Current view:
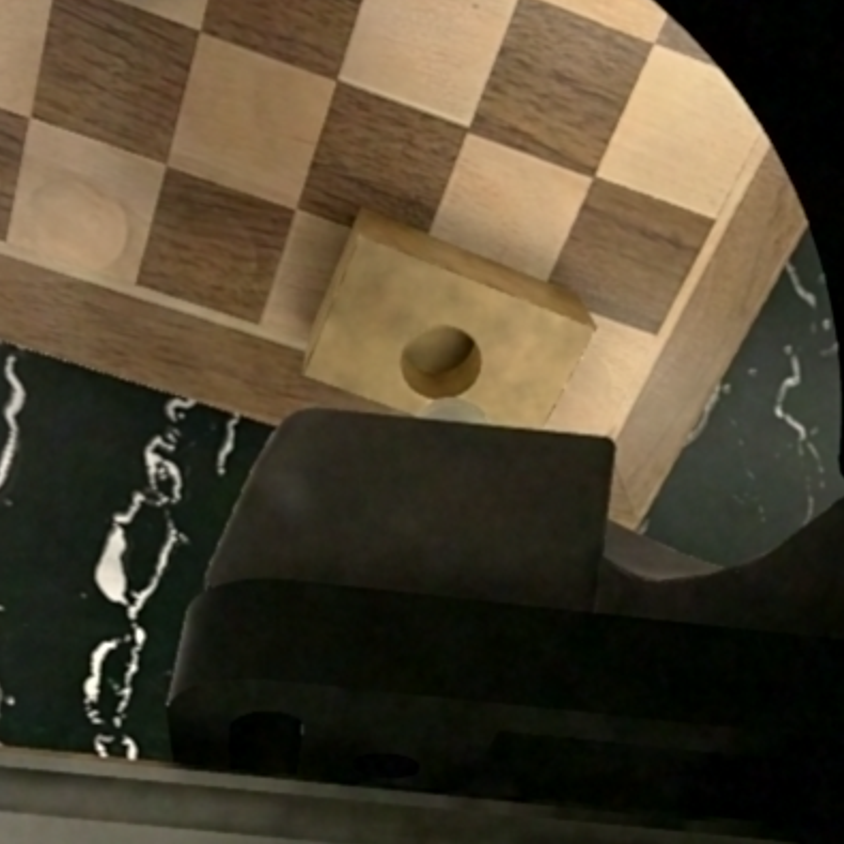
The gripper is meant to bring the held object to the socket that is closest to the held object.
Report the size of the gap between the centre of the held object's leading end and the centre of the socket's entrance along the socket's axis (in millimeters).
31 mm
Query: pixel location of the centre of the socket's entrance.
(441, 363)
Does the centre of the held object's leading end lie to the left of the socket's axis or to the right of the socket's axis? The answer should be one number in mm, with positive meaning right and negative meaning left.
0
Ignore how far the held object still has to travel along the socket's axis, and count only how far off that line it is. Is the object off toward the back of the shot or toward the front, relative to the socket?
Toward the back
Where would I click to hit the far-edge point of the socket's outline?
(447, 399)
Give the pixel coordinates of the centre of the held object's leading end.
(451, 436)
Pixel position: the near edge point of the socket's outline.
(435, 325)
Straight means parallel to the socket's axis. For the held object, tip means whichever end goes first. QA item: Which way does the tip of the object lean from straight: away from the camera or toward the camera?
The tip leans 7° away from the camera.
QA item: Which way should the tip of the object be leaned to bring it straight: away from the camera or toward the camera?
The tip should be leaned 7° toward the camera.
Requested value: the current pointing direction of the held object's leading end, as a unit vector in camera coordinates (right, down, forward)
[-0.01, -0.31, 0.95]
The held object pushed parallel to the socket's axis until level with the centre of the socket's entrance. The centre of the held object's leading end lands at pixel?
(440, 370)
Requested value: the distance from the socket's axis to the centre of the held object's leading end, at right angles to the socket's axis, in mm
2 mm
